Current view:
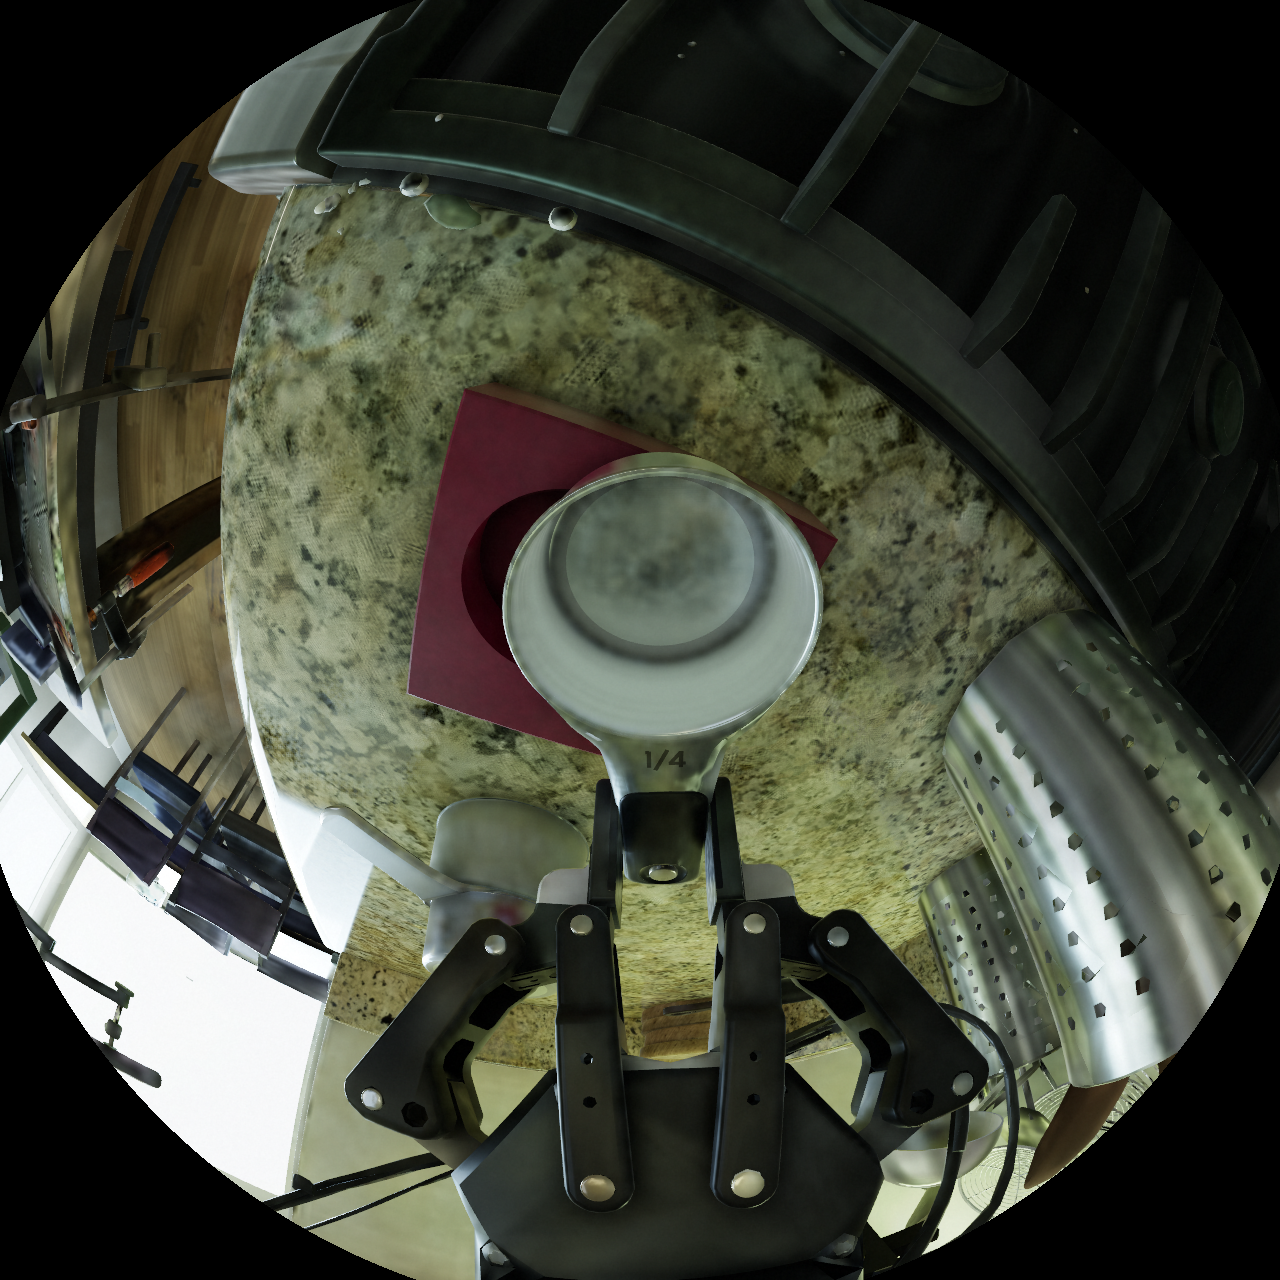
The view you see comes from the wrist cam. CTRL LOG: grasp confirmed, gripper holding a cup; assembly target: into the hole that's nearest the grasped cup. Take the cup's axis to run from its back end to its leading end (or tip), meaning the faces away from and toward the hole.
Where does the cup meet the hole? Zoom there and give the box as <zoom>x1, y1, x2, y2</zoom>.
<zoom>280, 130, 1030, 880</zoom>
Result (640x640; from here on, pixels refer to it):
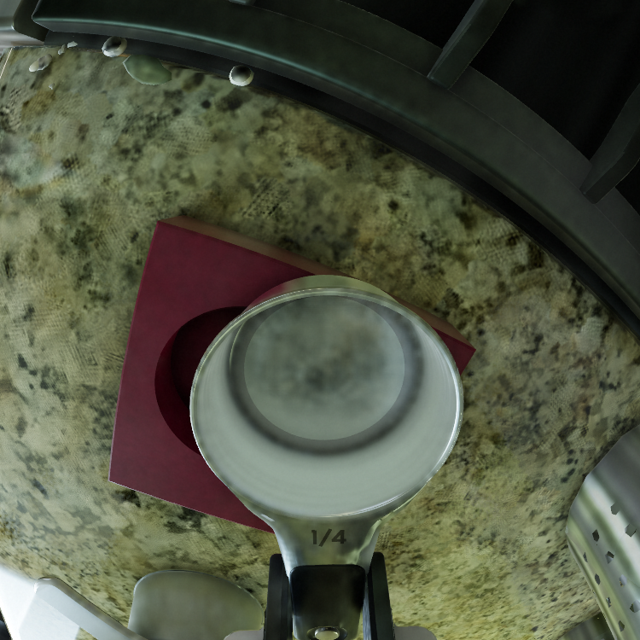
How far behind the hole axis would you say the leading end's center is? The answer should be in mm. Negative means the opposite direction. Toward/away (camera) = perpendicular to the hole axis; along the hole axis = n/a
-16.3
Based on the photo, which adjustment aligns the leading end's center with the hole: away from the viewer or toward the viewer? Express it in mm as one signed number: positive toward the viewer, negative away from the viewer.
-16.3
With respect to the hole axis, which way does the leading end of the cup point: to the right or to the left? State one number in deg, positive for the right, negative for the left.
1
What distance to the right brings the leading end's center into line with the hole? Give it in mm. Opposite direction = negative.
-22.6
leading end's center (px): (324, 373)
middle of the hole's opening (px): (242, 396)
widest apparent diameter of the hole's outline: 182 px
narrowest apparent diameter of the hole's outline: 160 px
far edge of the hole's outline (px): (238, 467)
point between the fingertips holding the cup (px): (326, 569)
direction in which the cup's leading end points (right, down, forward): [0.01, -0.58, 0.82]
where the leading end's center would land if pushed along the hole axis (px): (322, 356)
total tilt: 1°
